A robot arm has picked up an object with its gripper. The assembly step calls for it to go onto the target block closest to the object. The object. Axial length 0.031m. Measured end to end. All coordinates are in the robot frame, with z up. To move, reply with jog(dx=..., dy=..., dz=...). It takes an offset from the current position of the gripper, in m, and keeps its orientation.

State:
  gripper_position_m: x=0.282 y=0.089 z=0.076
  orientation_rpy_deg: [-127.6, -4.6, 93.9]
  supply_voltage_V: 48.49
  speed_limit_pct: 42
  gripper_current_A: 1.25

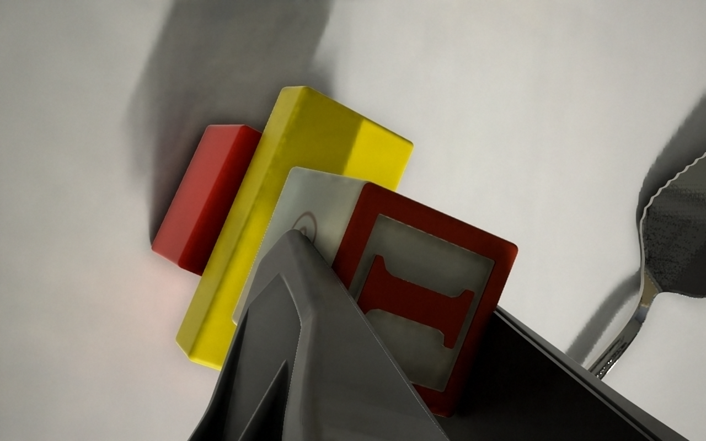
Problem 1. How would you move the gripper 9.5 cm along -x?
jog(dx=-0.095, dy=0.000, dz=0.000)
